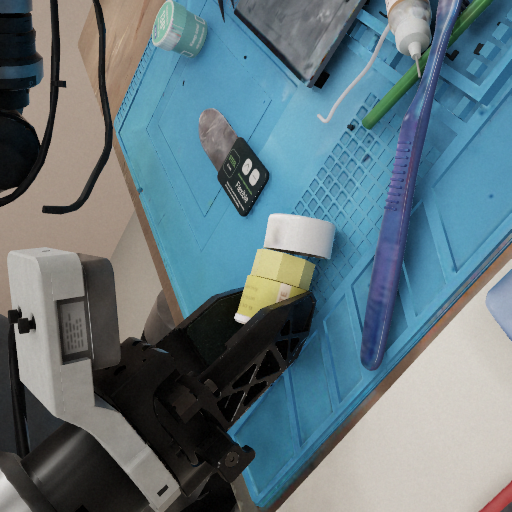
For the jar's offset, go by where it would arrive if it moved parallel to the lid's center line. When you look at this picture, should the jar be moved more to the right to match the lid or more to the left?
right
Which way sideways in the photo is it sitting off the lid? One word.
left
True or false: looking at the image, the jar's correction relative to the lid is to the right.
True
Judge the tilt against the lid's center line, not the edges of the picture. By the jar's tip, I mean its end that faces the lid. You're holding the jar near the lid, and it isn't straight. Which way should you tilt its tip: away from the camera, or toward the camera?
toward
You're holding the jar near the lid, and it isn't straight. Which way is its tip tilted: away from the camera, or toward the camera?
away
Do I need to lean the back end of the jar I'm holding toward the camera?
No.
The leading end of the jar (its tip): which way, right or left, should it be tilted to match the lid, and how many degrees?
Left, 6°
